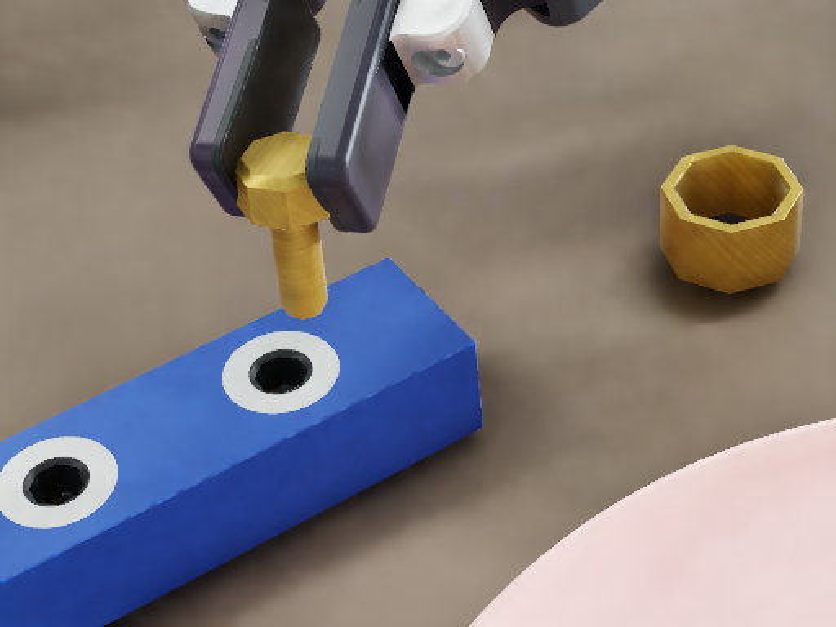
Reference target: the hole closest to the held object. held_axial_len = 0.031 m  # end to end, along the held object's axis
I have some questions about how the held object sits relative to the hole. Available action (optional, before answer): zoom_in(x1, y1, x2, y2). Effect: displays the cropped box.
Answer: zoom_in(160, 170, 490, 500)
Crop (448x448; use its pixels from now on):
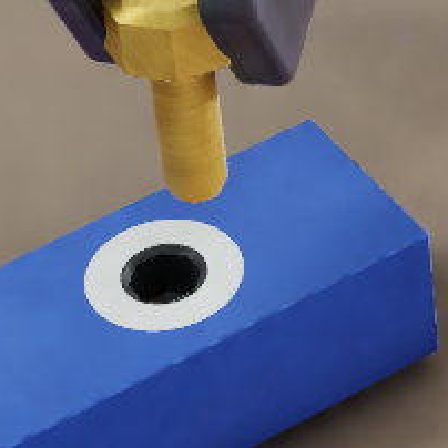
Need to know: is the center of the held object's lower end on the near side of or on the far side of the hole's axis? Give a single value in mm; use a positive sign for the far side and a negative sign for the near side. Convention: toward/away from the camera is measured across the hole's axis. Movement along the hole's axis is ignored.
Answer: -6.6
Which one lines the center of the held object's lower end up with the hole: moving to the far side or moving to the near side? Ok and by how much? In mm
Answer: Far side, 6.6 mm
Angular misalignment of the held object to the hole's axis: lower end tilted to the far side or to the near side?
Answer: Near side
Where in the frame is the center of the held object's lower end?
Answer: (197, 189)
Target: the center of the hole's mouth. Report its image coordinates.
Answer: (164, 274)
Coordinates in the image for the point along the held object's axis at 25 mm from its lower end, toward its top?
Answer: (174, 20)
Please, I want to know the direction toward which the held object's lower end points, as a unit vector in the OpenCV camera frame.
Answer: [0.07, 0.80, 0.60]
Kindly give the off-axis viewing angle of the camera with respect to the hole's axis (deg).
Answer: 47°
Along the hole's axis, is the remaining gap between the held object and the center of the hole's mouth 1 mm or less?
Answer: No
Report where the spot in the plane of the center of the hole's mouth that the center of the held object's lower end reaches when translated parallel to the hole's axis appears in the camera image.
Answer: (216, 300)
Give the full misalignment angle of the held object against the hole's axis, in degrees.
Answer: 5°
